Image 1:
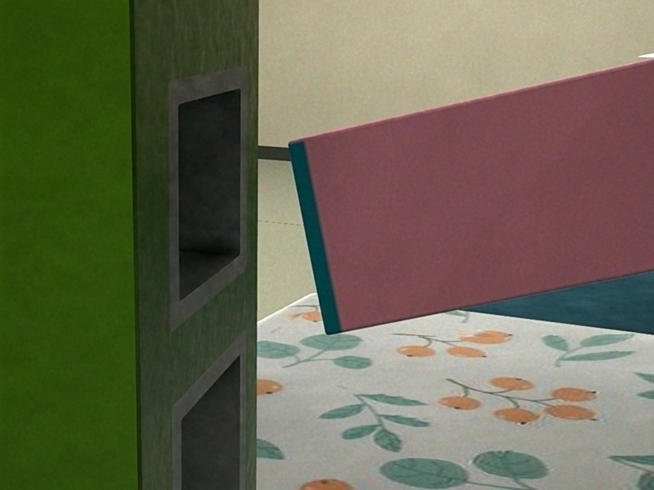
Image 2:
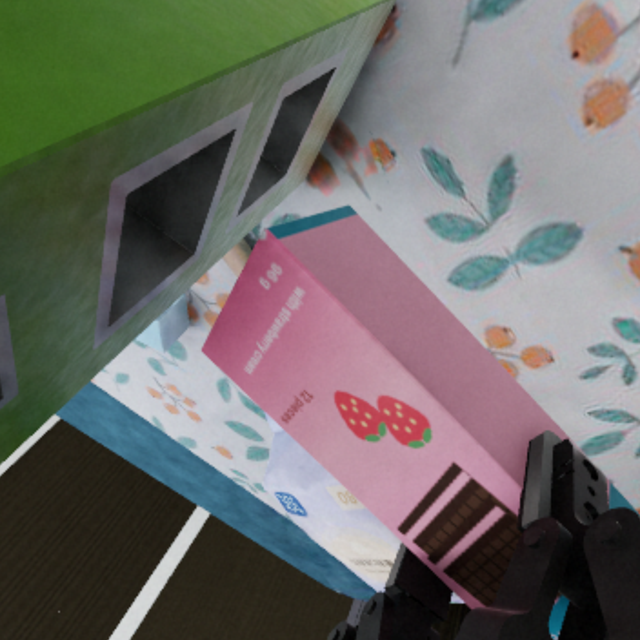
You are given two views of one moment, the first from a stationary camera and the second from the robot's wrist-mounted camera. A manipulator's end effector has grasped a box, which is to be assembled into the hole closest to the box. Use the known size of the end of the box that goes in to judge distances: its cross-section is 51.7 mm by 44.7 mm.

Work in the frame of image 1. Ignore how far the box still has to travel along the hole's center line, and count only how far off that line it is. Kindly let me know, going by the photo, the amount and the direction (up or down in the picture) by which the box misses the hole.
Down, 10 mm
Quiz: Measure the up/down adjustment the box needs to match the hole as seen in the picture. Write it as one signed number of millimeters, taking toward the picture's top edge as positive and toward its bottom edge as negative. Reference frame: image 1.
+10 mm
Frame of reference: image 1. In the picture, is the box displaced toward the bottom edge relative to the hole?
Yes
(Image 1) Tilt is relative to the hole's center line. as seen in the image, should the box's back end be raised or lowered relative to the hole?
it should be lowered.
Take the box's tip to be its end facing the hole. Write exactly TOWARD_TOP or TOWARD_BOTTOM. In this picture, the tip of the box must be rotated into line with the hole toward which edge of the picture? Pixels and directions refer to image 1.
TOWARD_TOP
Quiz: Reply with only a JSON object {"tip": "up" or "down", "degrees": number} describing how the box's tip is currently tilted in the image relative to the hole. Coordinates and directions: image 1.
{"tip": "down", "degrees": 15}
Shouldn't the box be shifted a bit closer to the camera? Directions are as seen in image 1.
Yes
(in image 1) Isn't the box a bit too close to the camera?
No
